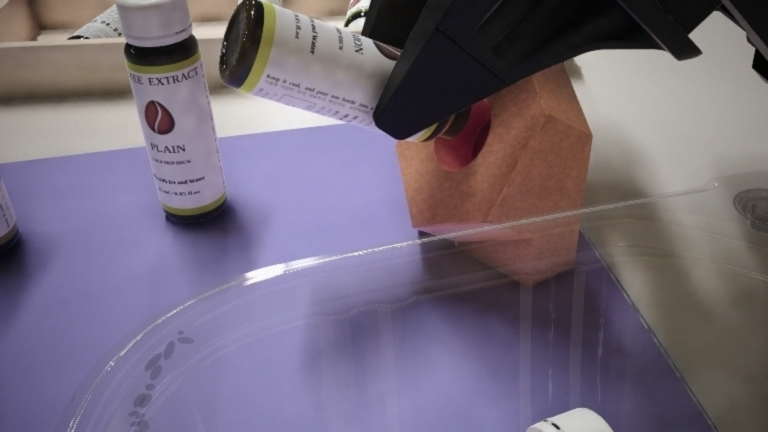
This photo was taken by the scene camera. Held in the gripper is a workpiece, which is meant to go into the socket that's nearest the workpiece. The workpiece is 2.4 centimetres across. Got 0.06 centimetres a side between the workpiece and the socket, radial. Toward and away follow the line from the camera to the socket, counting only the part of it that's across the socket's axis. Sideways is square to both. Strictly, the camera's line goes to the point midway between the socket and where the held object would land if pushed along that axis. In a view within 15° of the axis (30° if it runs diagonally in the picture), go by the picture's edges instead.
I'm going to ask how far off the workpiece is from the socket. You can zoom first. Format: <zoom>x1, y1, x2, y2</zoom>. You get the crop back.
<zoom>200, 0, 590, 390</zoom>
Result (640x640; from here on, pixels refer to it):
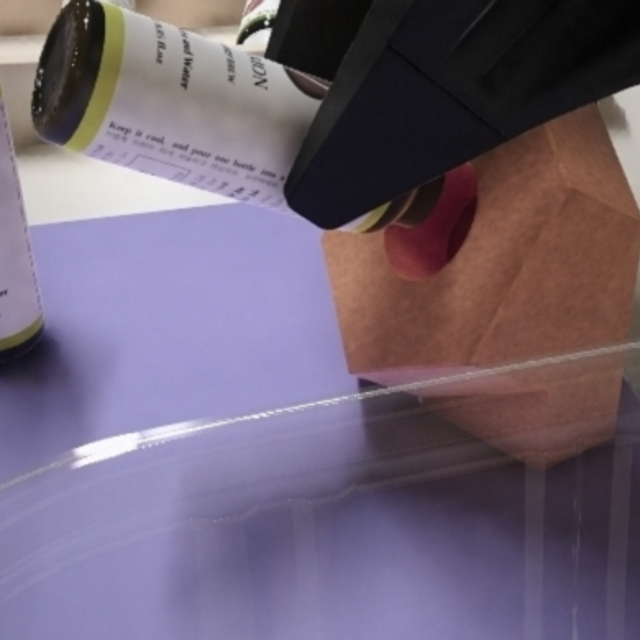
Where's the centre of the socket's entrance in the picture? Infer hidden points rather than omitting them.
(429, 215)
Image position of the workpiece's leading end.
(419, 184)
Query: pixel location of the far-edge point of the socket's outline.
(393, 199)
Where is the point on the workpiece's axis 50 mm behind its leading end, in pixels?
(170, 104)
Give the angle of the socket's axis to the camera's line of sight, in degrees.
52 degrees
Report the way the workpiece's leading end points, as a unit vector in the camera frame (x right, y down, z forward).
[0.86, 0.20, 0.47]
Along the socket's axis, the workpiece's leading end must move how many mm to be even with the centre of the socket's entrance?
6 mm
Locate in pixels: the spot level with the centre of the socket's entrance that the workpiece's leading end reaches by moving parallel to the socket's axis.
(443, 195)
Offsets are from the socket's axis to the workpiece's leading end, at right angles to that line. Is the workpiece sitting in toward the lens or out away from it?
in
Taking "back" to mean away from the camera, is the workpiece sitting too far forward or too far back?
too far forward
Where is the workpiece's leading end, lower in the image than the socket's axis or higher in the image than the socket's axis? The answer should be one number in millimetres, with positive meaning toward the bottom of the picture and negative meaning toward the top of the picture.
-4
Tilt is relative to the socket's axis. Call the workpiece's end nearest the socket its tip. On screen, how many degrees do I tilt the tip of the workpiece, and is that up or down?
5°, down
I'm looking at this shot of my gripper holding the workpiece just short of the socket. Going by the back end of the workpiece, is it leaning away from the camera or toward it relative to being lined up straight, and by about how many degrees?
Away from the camera, 5°
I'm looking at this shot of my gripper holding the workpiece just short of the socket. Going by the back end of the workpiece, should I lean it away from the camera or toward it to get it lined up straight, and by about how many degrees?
Toward the camera, 5°
